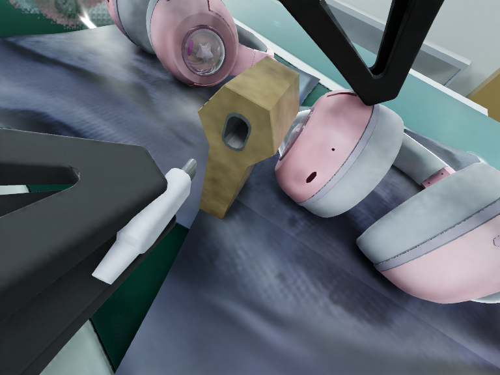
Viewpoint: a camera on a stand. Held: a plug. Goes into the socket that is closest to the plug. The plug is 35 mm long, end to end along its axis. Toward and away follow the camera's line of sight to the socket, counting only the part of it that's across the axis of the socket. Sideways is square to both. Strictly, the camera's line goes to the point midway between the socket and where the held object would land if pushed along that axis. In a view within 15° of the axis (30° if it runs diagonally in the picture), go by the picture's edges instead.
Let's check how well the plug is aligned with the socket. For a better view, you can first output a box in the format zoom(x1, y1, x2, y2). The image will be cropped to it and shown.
zoom(30, 50, 290, 310)
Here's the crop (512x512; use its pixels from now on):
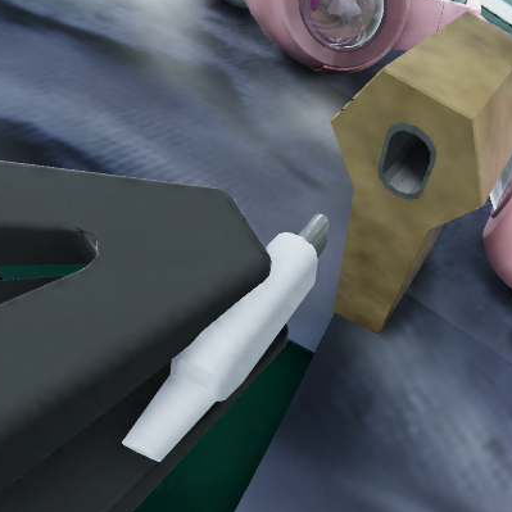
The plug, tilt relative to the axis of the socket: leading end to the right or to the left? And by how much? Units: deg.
left, 4°
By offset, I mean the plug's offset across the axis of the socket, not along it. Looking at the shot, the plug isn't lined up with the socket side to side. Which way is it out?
Left
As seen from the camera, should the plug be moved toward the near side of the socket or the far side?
far
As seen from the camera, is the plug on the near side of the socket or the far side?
near
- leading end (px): [320, 232]
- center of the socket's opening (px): [405, 164]
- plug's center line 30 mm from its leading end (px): [176, 409]
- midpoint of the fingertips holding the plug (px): [261, 270]
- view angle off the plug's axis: 53°
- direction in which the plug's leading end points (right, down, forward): [0.31, -0.69, 0.66]
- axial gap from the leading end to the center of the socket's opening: 28.3 mm
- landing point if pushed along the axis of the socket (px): [400, 150]
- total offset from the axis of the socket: 3.2 mm
